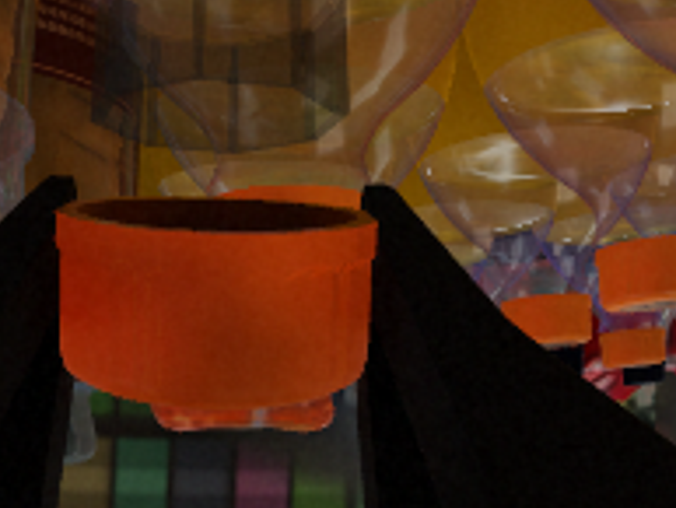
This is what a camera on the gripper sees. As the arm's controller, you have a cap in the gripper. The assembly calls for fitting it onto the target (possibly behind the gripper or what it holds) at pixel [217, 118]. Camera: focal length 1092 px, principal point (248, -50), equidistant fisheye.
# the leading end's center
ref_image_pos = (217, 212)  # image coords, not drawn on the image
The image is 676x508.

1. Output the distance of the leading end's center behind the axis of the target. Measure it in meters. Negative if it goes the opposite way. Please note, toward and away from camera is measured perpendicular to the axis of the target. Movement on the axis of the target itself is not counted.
0.000
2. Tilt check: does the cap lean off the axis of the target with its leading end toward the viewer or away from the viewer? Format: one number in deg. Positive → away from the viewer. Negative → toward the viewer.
-19
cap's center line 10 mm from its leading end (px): (214, 312)
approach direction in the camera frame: [0.00, -0.90, 0.44]
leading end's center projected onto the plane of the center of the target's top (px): (218, 119)
